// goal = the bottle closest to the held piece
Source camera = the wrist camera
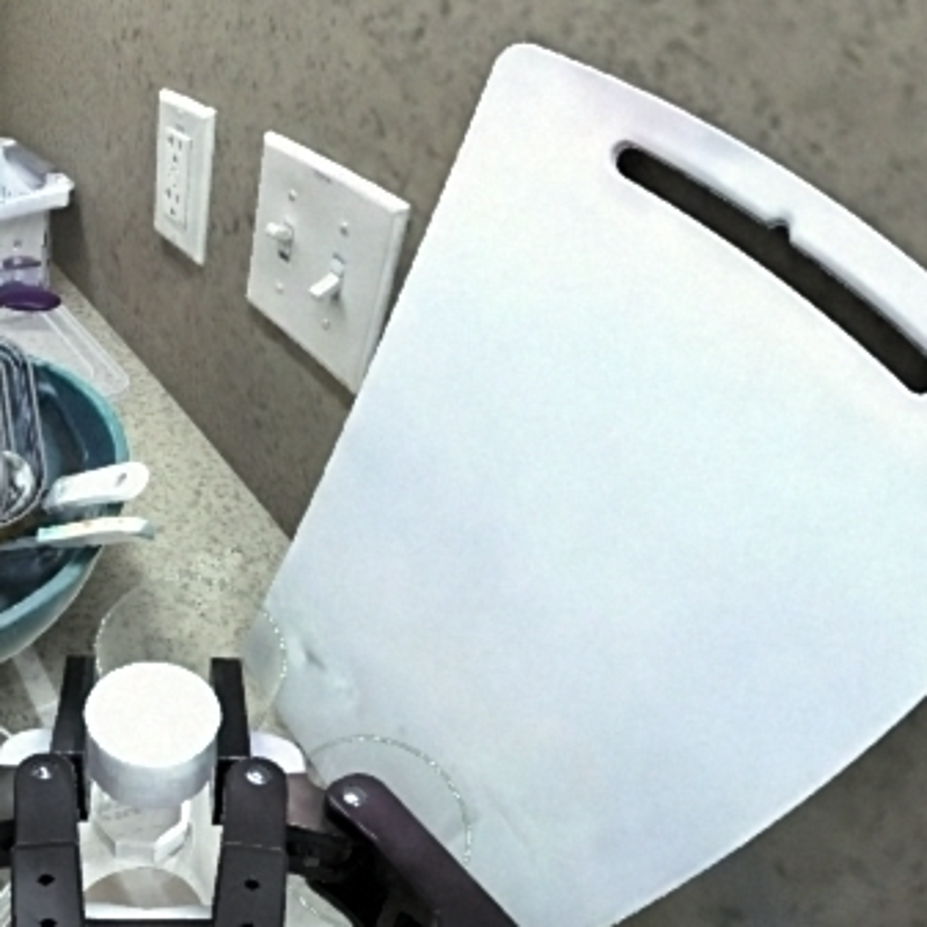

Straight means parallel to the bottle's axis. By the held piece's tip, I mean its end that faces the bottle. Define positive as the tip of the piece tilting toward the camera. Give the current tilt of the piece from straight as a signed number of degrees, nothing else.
11
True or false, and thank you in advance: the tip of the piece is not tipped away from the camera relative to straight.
True
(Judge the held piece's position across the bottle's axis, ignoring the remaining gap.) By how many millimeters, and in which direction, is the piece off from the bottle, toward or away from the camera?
8 mm away from the camera
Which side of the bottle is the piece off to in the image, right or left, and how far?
Right, 2 mm
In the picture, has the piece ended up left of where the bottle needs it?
No
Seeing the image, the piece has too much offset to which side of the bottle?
The right
